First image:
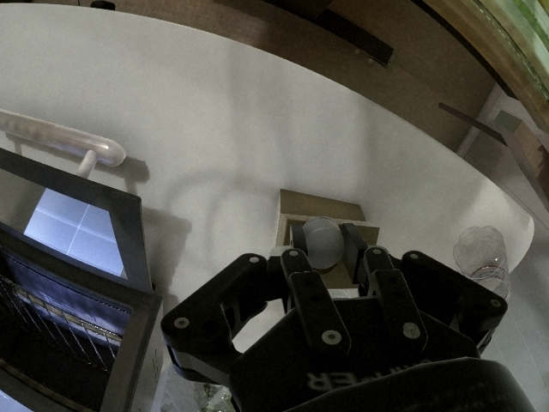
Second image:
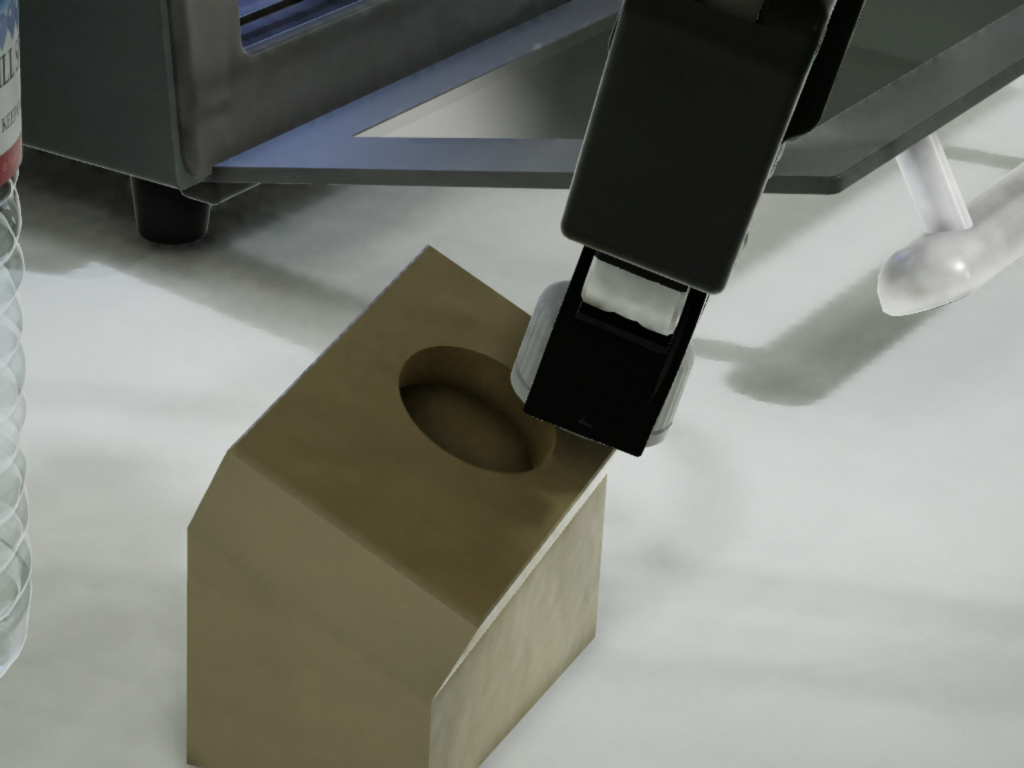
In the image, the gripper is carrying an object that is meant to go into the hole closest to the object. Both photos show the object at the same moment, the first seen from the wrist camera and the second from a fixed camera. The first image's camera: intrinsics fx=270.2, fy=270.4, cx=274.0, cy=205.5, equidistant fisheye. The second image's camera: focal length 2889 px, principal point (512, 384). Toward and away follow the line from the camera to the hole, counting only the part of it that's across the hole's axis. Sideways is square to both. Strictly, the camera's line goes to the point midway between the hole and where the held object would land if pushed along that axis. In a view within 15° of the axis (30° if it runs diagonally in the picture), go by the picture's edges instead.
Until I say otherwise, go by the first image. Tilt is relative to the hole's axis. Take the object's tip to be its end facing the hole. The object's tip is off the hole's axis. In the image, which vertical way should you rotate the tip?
Down

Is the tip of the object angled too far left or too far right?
Too far right

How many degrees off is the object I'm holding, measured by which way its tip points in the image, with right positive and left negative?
12.7°

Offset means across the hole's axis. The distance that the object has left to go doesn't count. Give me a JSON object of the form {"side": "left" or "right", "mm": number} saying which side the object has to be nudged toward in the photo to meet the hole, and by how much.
{"side": "right", "mm": 6}

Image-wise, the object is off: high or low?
High

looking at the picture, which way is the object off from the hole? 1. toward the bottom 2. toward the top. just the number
2

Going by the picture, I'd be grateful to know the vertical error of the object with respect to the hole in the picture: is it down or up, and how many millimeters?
Up, 16 mm
